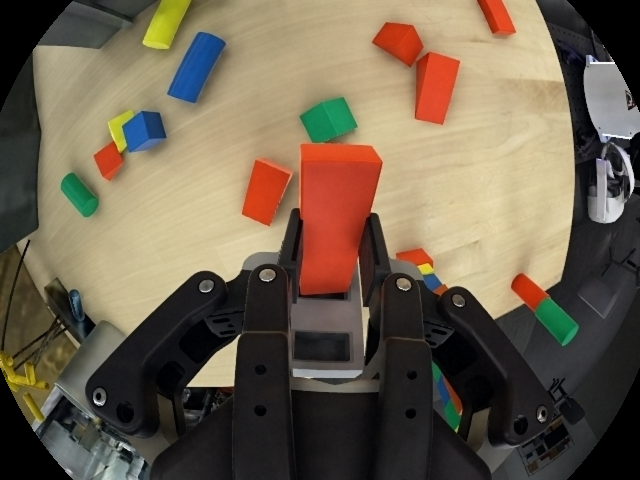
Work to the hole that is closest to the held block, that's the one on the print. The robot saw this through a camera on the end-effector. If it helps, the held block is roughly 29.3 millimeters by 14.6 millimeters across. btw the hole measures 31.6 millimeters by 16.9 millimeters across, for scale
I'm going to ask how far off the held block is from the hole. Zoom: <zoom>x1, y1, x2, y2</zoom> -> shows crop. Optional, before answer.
<zoom>210, 80, 460, 330</zoom>
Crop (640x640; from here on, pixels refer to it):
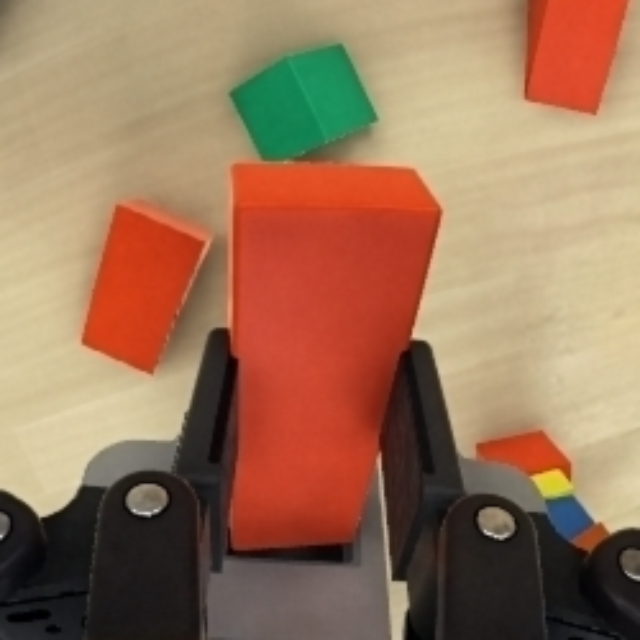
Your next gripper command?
Roll the held block 8° clockwise, as seen from its tail end. Then push it straight in.
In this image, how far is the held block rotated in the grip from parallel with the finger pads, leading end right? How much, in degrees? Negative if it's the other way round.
-1
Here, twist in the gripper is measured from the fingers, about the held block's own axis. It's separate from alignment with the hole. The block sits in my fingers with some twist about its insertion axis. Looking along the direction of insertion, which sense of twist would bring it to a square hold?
Clockwise
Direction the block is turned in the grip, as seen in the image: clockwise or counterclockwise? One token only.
counterclockwise
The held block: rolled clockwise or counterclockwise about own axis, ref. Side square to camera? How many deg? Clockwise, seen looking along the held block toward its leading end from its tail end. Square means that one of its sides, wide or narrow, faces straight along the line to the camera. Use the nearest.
13° counterclockwise
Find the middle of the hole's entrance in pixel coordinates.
(289, 530)
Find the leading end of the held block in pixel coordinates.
(290, 522)
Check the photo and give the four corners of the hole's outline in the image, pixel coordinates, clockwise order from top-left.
(228, 497), (350, 505), (353, 562), (223, 555)
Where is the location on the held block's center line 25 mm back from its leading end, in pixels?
(298, 459)
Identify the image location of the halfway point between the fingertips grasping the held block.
(316, 373)
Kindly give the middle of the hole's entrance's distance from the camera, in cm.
15.3 cm
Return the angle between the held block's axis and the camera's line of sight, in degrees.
33
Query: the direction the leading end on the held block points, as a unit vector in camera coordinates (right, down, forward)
[-0.06, 0.68, 0.73]
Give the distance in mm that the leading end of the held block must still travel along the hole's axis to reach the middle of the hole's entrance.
3 mm
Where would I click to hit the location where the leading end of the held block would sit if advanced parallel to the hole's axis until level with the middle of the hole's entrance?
(288, 529)
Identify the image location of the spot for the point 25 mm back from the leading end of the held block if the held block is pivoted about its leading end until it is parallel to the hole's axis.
(300, 462)
